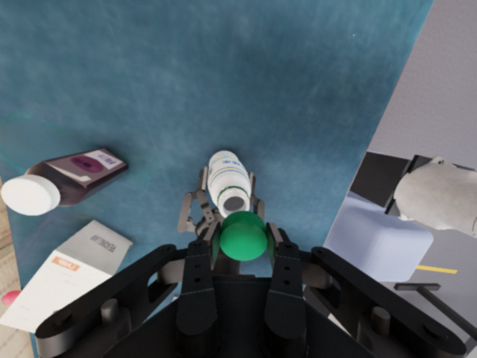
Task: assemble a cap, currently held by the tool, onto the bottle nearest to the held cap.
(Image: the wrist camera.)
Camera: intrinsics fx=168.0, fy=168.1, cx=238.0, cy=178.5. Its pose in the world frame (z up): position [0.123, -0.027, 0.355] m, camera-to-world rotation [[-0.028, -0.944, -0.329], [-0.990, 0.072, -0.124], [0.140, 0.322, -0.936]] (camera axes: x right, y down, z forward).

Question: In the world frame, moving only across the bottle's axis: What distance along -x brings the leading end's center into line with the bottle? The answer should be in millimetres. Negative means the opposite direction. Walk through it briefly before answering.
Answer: Move right ≈ -2.5 mm, along [0.19, -0.98, 0.00]
Move farther from the camera ≈ -6.8 mm, along [-0.98, -0.19, 0.00]
x: -2.5 × 0.19 + -6.8 × -0.98 = 6.2 mm
So: -6.2

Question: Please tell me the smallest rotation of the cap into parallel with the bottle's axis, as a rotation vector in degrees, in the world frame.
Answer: [10, 1, 0]

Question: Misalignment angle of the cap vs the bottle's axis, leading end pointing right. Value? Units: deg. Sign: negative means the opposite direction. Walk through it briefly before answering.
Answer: Leading end at (243, 230)
10 mm back along its center line: (243, 237)
If it were straight, that would be at (245, 237)
The difference has a component of 2.0 px left
At about 1.15 px/mm, that's 2.0 / 1.15 = 1.7 mm
Its rear end leans asin(1.7 / 10) = 10° that way, so its leading end points right
So: 10

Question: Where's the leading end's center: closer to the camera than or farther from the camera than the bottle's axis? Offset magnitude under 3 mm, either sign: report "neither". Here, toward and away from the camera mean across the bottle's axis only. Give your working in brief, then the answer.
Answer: Leading end at (243, 230), bottle at (234, 207)
Gap along the axis ≈ 33.7 mm
Pushed straight on, it lands at (238, 211)
Its miss has a component of 5.3 px farther from the camera
Scale that way ≈ 0.79 px/mm
Offset = 5.3 / 0.79 = 6.7 mm
So: farther

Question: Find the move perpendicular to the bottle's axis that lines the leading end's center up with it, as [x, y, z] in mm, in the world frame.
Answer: [6.1, 3.8, 0.0]
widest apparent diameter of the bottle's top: 31 px
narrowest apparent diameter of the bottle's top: 27 px
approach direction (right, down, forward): [-0.14, -0.32, 0.94]
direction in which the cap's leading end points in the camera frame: [0.03, -0.35, 0.94]
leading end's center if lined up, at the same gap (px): (239, 224)
